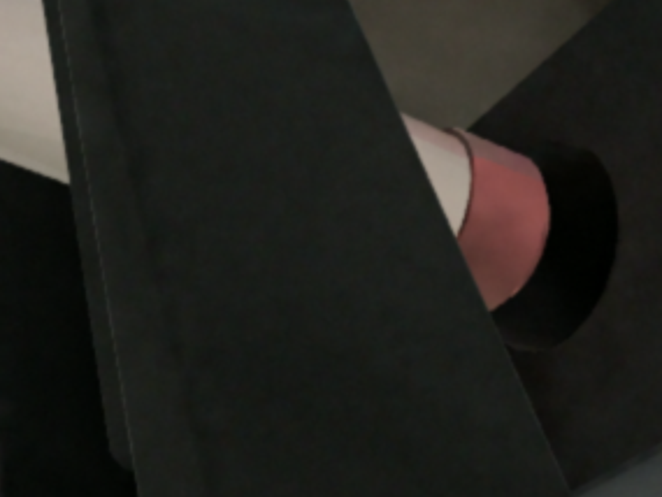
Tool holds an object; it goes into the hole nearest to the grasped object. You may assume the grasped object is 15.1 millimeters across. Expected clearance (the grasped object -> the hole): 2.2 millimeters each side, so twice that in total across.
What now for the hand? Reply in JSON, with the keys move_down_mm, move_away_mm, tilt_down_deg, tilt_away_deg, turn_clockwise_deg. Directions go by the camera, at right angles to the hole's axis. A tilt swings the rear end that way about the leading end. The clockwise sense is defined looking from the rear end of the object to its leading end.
{"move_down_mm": -0.2, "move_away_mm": -0.2, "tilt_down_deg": 6, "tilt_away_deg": -5, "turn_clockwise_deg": 0}
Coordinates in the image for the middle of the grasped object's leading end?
(506, 238)
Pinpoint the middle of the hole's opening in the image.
(541, 244)
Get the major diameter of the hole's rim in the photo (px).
217
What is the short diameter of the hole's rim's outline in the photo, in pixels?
140
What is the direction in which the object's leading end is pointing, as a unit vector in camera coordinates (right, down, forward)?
[0.85, 0.28, 0.45]
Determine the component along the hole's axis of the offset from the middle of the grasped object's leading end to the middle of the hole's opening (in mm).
3.8
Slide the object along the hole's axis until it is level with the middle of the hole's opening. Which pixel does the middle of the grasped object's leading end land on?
(539, 246)
